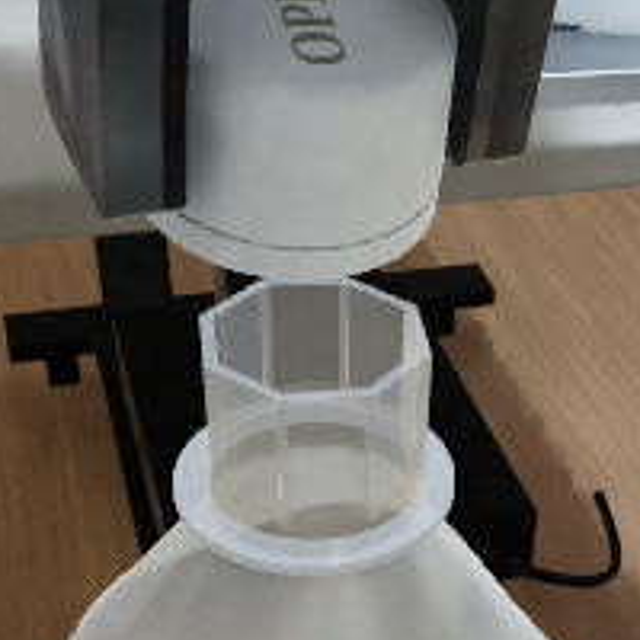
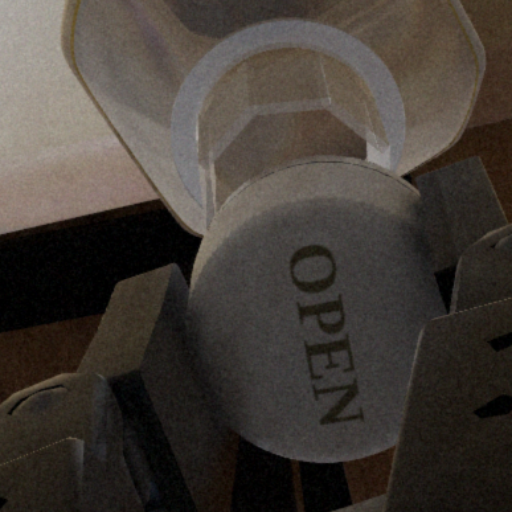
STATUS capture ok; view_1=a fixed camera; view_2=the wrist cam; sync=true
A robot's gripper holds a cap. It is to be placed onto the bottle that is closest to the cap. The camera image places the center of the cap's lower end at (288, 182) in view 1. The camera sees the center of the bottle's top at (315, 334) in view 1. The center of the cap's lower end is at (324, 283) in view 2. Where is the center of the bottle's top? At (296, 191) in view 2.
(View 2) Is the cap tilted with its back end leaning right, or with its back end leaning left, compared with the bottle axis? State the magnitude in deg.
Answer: left, 3°
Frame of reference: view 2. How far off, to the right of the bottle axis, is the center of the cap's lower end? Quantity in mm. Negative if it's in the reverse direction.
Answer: 1.7
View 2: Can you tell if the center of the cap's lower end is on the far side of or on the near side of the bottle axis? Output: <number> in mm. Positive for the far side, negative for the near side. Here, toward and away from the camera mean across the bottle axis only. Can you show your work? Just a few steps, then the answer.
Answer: View 2: leading end at (324, 283), bottle at (296, 191)
View 1: leading end at (288, 182), bottle at (315, 334)
Let g be the gap along the axis, d the offset away from view 2's camera, and s the offset to the right in view 2
s ≈ 1.7 mm
In view 2 it looks 11.3 mm out along the axis: 0.41 g + 0.91 d - 0.01 s = 11.3
In view 1 it looks 15.8 mm out along the axis: 0.84 g + 0.54 d - 0.09 s = 15.8
Solving: g = 15.5 mm, d = 5.5 mm
Answer: 5.5
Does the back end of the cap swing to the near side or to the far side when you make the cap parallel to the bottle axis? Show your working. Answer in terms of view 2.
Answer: Leading end at (324, 283)
20 mm back along its center line: (325, 336)
If it were straight, that would be at (339, 370)
The difference has a component of 34.0 px to the near side
At about 8.15 px/mm, that's 34.0 / 8.15 = 4.2 mm
Its back end leans asin(4.2 / 20) = 12° that way, so its leading end points to the far side
Answer: far side
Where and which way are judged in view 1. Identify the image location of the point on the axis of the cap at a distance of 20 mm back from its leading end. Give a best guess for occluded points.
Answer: (301, 12)
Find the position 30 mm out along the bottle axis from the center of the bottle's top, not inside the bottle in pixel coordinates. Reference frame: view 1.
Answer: (312, 69)
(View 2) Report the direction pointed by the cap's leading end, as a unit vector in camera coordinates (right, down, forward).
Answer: [0.05, -0.30, 0.95]
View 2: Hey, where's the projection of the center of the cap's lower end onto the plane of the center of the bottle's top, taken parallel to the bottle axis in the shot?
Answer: (315, 228)
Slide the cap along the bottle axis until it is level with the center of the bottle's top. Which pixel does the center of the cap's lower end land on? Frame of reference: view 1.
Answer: (291, 309)
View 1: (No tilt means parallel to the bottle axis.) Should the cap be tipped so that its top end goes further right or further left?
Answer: left
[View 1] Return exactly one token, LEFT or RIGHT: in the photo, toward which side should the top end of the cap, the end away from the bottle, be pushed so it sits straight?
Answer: LEFT
